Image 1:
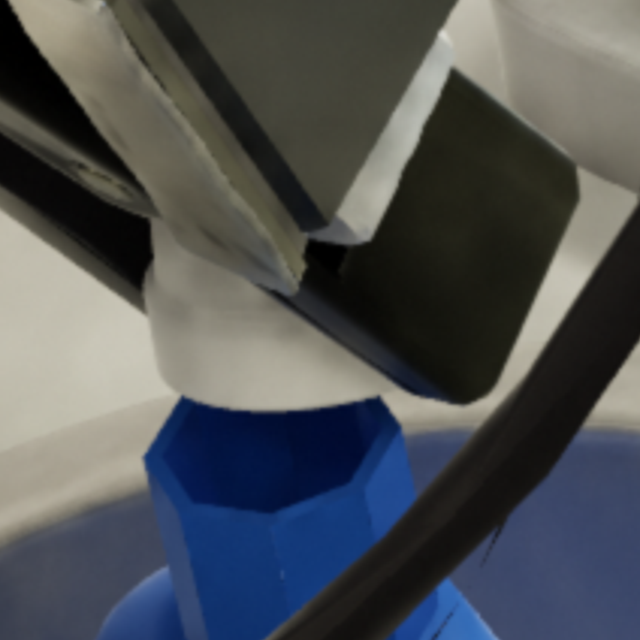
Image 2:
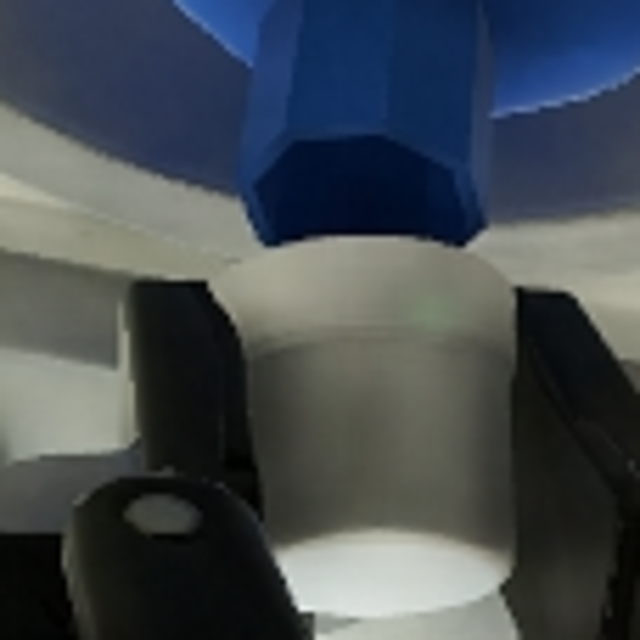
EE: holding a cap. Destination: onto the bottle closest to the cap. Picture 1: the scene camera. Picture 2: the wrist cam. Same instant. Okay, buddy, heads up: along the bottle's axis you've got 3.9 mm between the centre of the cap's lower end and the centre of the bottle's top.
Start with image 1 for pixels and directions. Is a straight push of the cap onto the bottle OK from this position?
No. Swing the cap's tail end 3.7° to the left and 15.4° nearer to the camera, pivoting on its leading end. Shift the cap 5.2 mm to the left and 5.5 mm nearer to the camera. Then slide it straight on.
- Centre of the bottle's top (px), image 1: [271, 441]
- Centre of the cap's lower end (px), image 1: [318, 345]
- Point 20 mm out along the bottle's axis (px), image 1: [224, 241]
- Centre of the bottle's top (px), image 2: [358, 205]
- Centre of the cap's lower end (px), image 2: [354, 302]
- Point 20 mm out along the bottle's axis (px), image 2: [336, 410]
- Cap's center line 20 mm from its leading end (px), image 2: [369, 541]
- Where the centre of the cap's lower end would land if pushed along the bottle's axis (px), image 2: [358, 264]
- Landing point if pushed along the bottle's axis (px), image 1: [326, 384]
